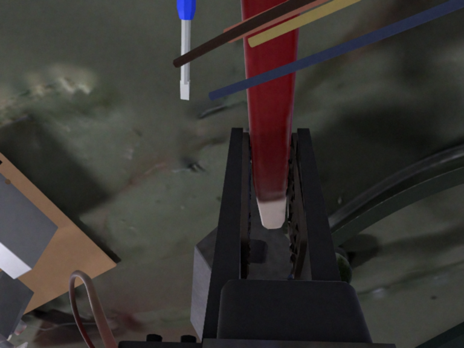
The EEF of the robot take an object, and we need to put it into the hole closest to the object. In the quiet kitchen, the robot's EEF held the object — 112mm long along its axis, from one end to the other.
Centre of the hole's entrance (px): (249, 250)
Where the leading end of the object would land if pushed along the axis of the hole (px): (266, 253)
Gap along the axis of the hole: 17 mm
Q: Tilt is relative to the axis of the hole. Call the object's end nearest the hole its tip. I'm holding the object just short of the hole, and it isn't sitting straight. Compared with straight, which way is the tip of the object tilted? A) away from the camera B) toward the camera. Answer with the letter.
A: A
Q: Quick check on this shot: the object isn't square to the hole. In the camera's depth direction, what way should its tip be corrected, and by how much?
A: Toward the camera, 2°
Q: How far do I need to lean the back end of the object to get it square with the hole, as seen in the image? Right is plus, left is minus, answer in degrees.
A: 9°
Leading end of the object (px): (272, 221)
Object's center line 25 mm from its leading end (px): (271, 168)
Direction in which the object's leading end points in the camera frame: [0.07, 0.84, 0.53]
